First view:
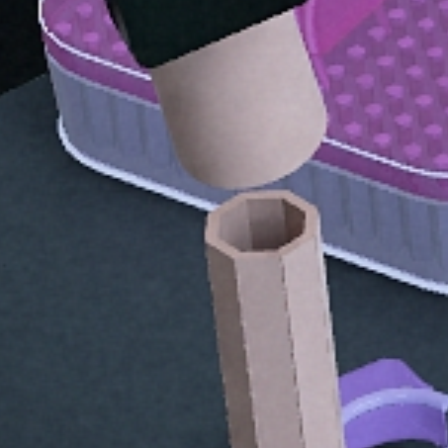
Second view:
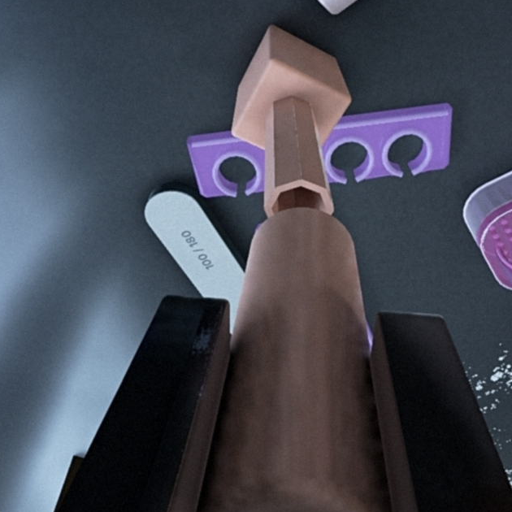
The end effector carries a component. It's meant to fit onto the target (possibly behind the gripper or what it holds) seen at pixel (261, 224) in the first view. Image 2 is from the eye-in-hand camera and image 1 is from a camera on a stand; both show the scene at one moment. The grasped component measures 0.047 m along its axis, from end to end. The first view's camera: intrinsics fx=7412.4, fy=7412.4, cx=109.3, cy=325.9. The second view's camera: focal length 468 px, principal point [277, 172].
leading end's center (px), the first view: [251, 131]
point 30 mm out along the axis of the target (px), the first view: [236, 14]
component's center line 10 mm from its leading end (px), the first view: [230, 71]
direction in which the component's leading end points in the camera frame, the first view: [0.24, 0.67, 0.70]
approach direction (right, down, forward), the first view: [0.11, 0.78, 0.61]
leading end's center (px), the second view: [302, 254]
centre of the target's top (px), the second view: [298, 209]
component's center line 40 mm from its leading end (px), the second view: [295, 477]
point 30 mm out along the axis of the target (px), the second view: [310, 331]
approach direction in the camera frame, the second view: [-0.02, -0.51, 0.86]
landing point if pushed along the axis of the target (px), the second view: [298, 209]
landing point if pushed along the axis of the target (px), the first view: [262, 225]

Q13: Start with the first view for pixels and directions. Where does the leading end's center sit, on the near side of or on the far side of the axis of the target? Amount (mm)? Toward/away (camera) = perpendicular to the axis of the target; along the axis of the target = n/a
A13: 0 mm

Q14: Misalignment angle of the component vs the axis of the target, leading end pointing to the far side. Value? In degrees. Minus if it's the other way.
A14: 7

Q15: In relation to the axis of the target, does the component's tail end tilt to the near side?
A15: yes

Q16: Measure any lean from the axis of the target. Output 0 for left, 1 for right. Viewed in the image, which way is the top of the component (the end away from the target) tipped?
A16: 0

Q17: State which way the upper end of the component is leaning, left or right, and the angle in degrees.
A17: Left, 8 degrees
